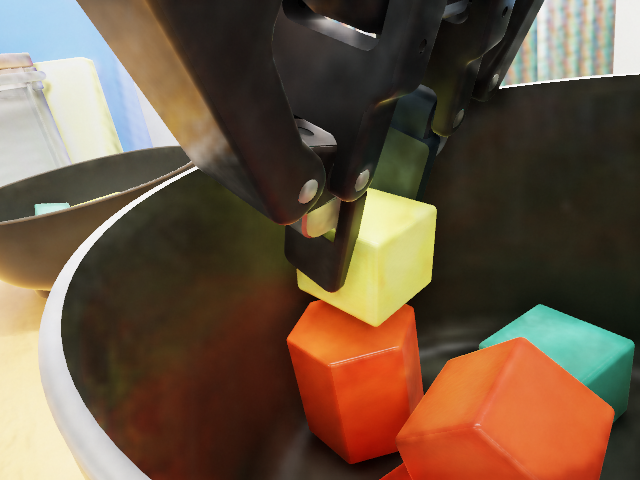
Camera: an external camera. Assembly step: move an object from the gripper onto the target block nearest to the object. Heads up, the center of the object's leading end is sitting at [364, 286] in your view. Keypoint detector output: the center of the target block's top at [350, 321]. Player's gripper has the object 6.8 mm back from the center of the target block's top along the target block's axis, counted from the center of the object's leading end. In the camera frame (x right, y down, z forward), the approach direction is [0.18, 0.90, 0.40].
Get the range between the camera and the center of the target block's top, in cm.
14.8 cm
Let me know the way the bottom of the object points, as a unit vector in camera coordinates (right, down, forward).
[0.05, 0.87, 0.48]
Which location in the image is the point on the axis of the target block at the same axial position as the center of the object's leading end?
[347, 303]
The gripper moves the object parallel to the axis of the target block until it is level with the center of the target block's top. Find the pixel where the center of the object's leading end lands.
[367, 303]
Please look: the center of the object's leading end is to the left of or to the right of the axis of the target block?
right
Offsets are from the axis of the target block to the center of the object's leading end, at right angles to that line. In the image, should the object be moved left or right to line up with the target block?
Left
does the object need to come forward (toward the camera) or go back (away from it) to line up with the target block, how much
forward, 9 mm
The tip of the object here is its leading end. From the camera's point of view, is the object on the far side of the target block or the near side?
The far side
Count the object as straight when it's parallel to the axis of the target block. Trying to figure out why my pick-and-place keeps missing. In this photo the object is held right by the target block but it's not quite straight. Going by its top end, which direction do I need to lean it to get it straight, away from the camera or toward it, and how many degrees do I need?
Away from the camera, 5°
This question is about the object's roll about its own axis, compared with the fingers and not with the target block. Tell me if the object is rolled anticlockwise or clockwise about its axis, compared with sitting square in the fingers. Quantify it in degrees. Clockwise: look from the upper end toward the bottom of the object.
0°
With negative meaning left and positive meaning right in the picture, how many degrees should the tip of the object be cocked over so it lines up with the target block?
7°
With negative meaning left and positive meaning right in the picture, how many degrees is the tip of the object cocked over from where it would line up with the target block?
-7°
